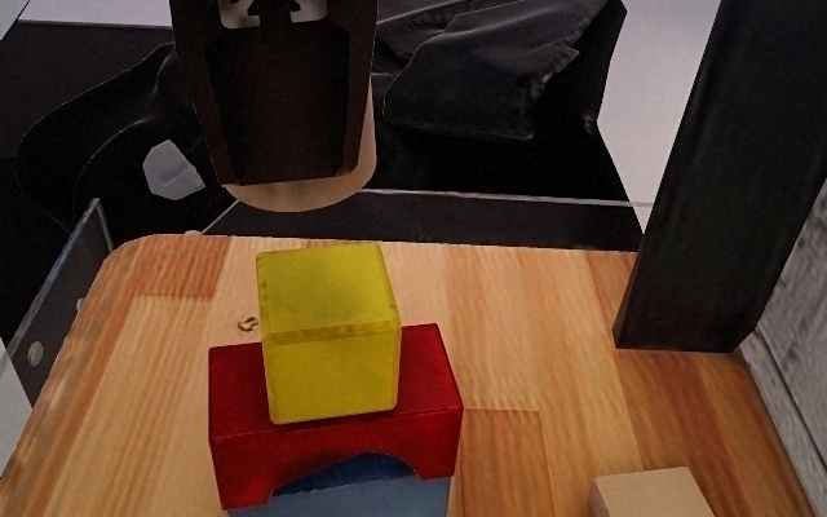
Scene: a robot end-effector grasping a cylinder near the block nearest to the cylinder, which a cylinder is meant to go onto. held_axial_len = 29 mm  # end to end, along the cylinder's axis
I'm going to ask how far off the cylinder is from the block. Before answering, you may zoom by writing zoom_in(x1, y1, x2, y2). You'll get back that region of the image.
zoom_in(110, 80, 480, 450)
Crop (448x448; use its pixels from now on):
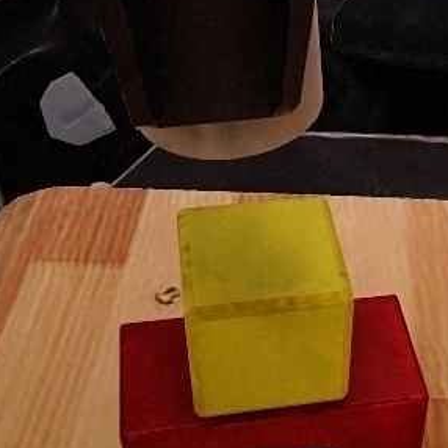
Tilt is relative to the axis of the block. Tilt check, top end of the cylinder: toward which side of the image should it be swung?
Right
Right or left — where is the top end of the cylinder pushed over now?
It is pushed over to the left.
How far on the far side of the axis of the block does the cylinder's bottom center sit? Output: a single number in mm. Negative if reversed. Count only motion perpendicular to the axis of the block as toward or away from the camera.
-2
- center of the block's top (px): (261, 247)
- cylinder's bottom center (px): (230, 105)
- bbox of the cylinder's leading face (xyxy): [136, 57, 323, 162]
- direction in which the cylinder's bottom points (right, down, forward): [0.03, 0.76, 0.65]
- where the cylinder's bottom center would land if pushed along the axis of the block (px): (240, 257)
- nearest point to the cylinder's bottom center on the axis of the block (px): (254, 96)
